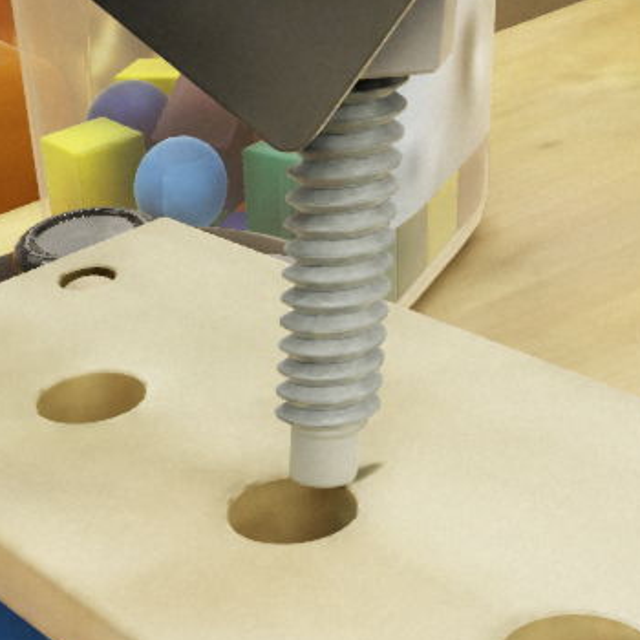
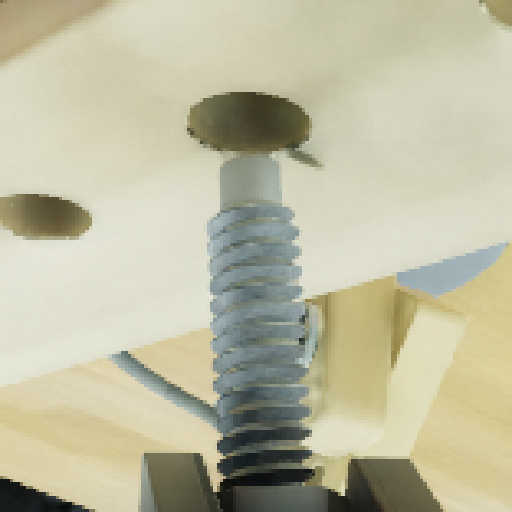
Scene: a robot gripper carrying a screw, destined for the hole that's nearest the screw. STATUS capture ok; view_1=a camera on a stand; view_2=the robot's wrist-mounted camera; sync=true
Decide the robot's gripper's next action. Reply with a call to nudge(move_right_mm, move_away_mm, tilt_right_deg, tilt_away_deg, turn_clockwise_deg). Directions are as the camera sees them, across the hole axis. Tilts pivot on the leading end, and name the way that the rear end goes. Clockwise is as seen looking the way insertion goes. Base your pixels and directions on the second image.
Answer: nudge(-0.6, -3.4, -8, -5, 0)
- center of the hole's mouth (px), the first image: [291, 508]
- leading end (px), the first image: [322, 477]
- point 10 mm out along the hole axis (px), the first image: [287, 426]
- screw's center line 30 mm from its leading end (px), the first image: [342, 186]
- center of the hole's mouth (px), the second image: [248, 125]
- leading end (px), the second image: [249, 165]
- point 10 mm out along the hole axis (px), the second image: [240, 201]
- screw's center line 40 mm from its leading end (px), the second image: [266, 492]
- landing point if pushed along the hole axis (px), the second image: [251, 139]
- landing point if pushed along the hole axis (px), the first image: [323, 504]

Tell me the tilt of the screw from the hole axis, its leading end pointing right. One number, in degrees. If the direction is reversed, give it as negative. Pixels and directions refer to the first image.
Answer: -6
